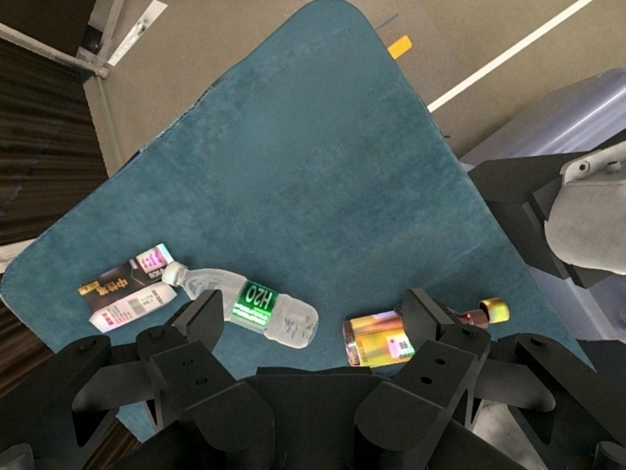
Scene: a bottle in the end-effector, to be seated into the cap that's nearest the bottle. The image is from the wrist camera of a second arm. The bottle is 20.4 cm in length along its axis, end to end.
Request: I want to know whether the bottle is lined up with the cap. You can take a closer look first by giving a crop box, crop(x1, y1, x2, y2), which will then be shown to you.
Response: crop(420, 260, 520, 360)
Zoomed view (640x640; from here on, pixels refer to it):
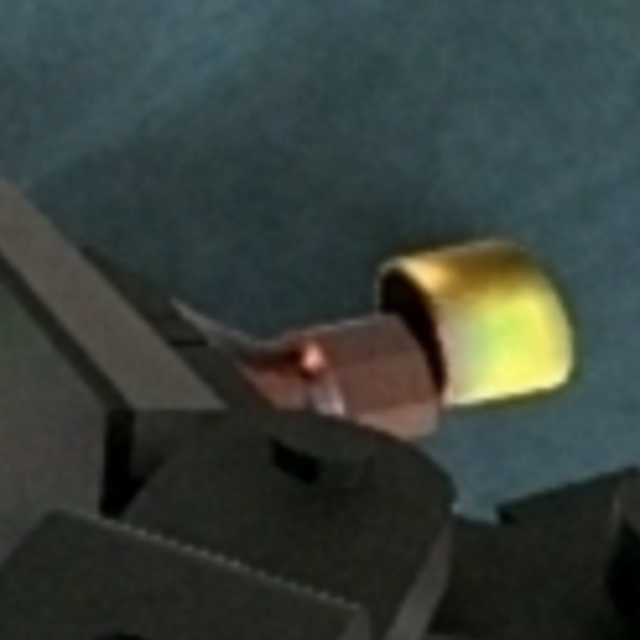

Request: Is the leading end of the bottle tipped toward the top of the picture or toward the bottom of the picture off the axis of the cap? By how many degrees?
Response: 0°

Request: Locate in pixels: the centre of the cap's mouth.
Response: (411, 333)

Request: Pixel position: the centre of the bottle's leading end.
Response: (405, 372)

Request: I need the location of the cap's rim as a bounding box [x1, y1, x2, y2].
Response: [378, 269, 446, 398]

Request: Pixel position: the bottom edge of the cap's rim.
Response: (434, 398)

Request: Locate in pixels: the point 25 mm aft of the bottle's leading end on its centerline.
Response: (295, 394)

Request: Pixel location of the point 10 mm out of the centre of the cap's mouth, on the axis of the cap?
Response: (367, 342)

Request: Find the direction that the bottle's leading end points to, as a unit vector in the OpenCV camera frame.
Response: [0.97, -0.22, -0.06]

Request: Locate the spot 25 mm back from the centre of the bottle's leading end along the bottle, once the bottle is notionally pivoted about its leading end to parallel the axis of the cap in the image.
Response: (295, 393)

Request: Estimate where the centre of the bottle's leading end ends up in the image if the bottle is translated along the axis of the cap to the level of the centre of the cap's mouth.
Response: (420, 369)
